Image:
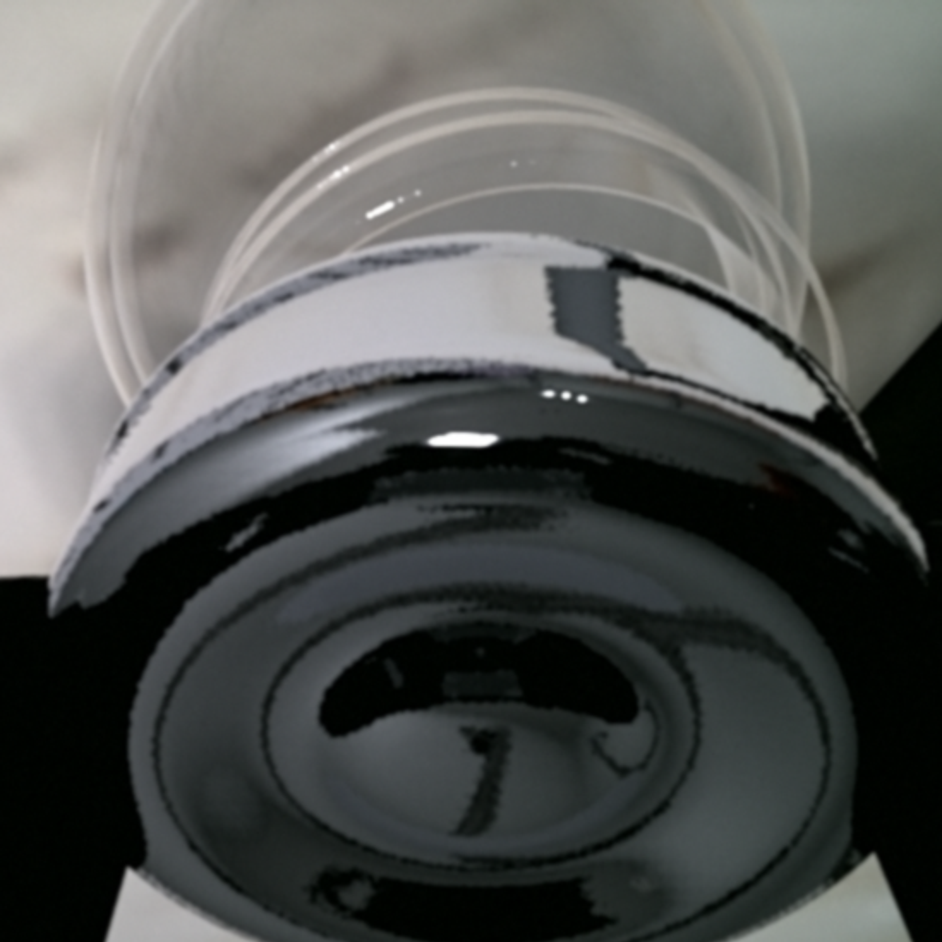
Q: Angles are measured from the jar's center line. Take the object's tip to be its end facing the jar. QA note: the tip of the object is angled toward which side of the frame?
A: Right
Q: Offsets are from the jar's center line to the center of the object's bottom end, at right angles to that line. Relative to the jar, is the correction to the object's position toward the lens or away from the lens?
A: Toward the lens
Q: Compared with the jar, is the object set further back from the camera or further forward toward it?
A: Further back
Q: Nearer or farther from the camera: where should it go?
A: nearer
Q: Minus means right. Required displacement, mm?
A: -5.1 mm
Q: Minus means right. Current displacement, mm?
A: 5.1 mm
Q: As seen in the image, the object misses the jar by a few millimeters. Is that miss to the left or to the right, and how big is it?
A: To the left, 5.1 mm
